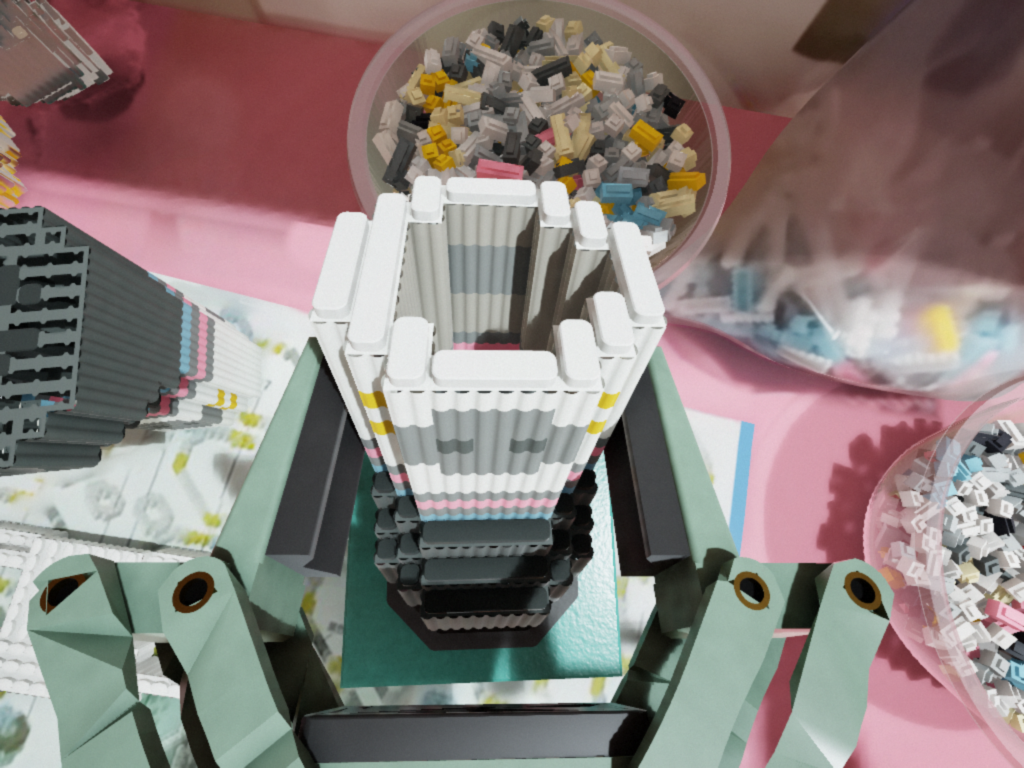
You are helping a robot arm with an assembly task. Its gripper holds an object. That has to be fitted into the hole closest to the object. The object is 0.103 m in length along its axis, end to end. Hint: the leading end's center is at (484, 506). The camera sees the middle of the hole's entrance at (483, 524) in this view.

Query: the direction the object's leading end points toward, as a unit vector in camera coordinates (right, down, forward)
[-0.07, 0.56, 0.83]
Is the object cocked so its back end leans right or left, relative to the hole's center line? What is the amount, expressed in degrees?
1.5° right
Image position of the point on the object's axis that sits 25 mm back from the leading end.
(485, 480)
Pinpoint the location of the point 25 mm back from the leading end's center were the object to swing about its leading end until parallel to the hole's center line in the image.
(482, 512)
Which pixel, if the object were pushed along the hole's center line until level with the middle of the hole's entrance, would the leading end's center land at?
(484, 502)
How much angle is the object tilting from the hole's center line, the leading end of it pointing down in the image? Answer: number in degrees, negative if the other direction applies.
+22.1
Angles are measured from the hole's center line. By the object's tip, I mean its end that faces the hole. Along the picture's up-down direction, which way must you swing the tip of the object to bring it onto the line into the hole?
Upward
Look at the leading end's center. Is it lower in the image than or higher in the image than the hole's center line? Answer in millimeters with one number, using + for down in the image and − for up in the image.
-8.9
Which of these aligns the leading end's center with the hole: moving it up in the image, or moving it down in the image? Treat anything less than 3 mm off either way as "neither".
down
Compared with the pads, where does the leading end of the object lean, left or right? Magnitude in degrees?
0.8° left
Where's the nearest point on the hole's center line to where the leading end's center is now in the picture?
(482, 531)
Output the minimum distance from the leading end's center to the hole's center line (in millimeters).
8.9
